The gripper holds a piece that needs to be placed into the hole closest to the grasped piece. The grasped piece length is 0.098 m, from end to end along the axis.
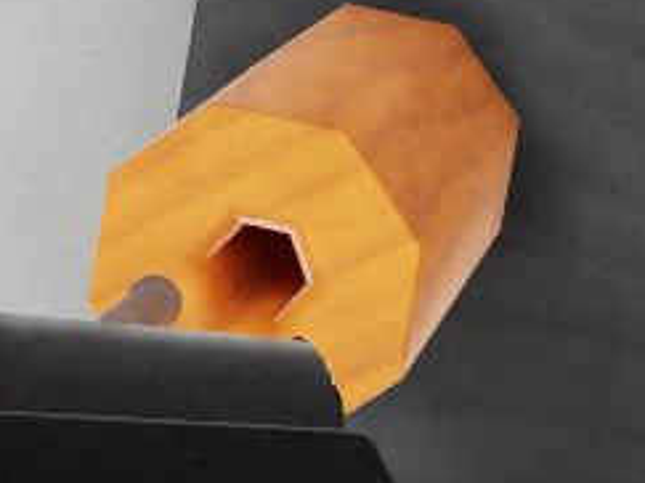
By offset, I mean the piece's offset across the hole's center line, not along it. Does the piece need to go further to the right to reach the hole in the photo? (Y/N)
Y
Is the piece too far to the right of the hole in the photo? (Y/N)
N
